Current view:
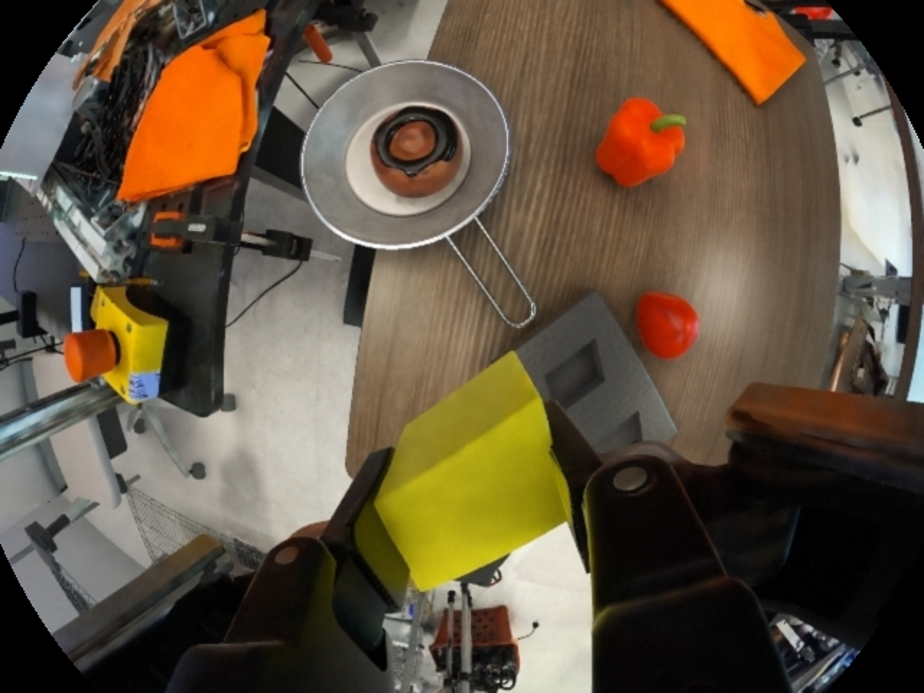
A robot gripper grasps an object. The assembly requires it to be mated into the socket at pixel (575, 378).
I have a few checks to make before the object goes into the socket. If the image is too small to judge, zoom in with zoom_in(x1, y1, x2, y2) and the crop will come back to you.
zoom_in(180, 120, 670, 610)
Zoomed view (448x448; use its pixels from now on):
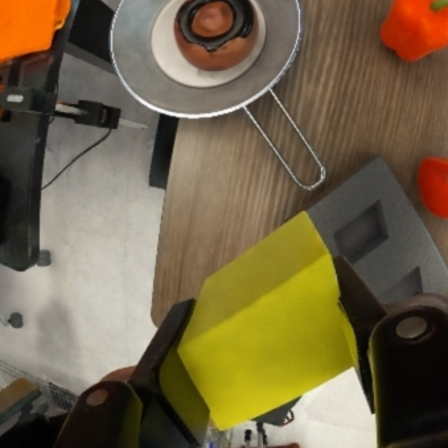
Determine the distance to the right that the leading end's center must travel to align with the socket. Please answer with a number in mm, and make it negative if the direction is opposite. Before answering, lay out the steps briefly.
Leading end at (266, 284), socket at (361, 235)
Gap along the axis ≈ 115.1 mm
Pushed straight in, it lands at (266, 216)
Its miss has a component of 96.4 px to the left
Scale that way ≈ 1.44 px/mm
Offset = 96.4 / 1.44 = 66.9 mm
=> 66.9
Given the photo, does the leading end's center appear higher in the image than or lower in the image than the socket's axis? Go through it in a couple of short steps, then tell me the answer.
Leading end at (266, 284), socket at (361, 235)
Gap along the axis ≈ 115.1 mm
Pushed straight in, it lands at (266, 216)
Its miss has a component of 19.5 px toward the top of the picture
Scale that way ≈ 1.42 px/mm
Offset = 19.5 / 1.42 = 13.7 mm
=> higher
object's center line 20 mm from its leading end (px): (266, 315)
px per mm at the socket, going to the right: 1.3
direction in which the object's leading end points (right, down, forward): [0.03, -0.19, 0.98]
